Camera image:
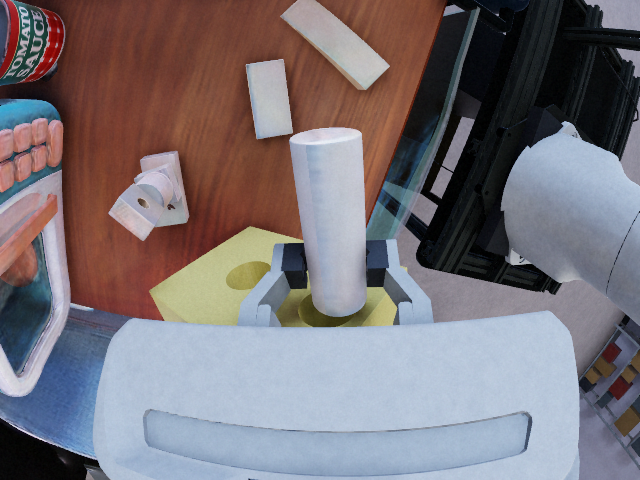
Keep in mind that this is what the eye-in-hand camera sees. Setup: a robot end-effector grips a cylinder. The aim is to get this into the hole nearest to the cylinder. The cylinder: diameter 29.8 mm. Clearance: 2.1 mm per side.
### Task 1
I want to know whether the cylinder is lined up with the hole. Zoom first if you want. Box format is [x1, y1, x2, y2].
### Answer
[200, 90, 480, 370]
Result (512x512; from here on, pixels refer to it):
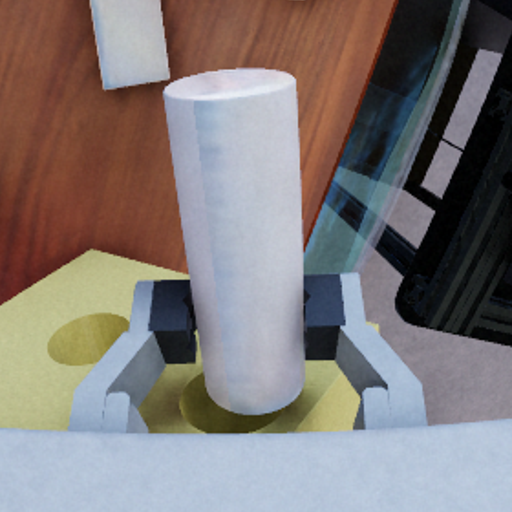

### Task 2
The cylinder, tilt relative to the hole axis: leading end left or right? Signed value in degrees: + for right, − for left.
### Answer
-2

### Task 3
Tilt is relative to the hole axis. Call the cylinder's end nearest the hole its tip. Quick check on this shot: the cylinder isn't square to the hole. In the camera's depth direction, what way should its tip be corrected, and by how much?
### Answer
Toward the camera, 2°

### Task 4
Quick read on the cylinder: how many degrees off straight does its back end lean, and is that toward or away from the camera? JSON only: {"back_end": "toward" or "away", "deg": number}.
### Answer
{"back_end": "toward", "deg": 2}

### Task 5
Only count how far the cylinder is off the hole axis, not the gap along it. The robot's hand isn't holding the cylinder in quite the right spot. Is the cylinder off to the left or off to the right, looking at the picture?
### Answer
It's off to the right.

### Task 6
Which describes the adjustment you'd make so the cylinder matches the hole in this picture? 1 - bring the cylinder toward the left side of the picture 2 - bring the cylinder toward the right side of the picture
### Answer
1

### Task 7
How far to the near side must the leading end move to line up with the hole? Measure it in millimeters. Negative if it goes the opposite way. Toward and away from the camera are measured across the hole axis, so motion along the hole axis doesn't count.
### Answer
-1

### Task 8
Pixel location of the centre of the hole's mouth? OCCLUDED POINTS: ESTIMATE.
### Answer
(234, 396)

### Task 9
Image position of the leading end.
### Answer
(255, 380)

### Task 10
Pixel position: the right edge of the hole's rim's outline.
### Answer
(288, 388)

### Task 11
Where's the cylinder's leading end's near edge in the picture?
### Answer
(260, 415)

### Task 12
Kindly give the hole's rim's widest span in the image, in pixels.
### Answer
110 px

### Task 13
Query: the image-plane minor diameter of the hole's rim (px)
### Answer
72 px

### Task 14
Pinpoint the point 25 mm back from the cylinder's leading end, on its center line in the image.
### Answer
(249, 313)

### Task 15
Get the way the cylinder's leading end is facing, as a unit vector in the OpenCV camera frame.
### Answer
[0.10, 0.85, 0.52]

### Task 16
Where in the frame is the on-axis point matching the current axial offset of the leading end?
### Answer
(231, 381)

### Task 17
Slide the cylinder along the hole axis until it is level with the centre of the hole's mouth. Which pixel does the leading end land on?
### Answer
(257, 395)

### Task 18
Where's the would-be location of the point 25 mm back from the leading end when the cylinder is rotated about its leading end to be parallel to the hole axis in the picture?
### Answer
(246, 311)
